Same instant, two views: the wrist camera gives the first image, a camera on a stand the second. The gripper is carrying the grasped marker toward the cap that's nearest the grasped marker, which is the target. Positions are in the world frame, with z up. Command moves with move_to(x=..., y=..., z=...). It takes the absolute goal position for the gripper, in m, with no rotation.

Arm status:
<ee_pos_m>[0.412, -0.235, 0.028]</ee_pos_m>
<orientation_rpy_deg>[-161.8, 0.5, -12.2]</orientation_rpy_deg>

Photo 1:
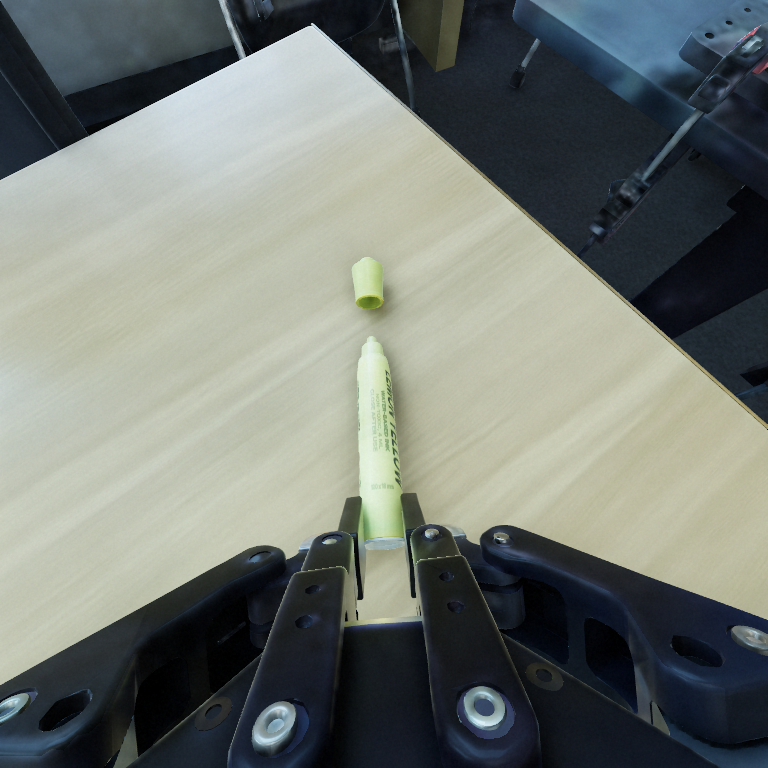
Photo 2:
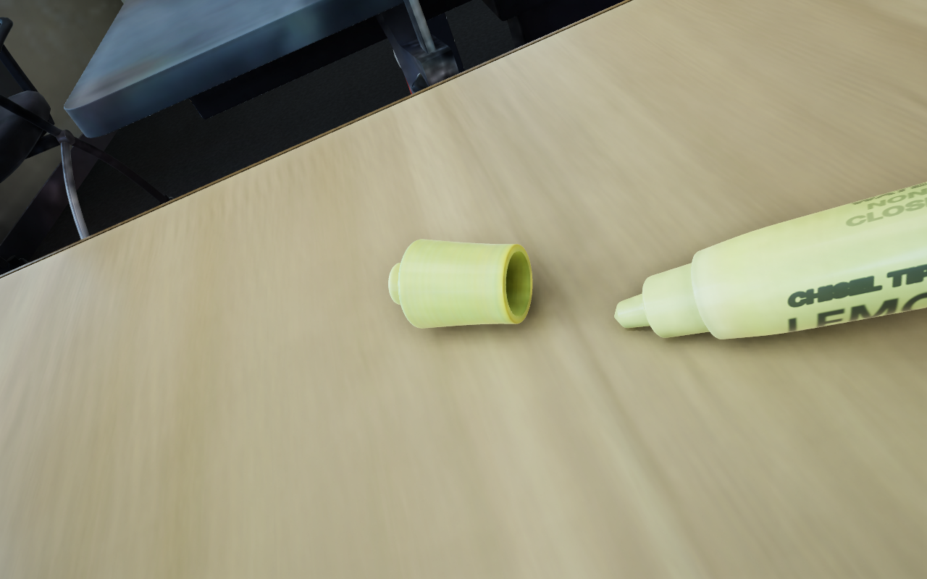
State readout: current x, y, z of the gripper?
[0.412, -0.235, 0.028]
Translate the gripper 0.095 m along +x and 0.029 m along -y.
move_to(x=0.507, y=-0.264, z=0.028)
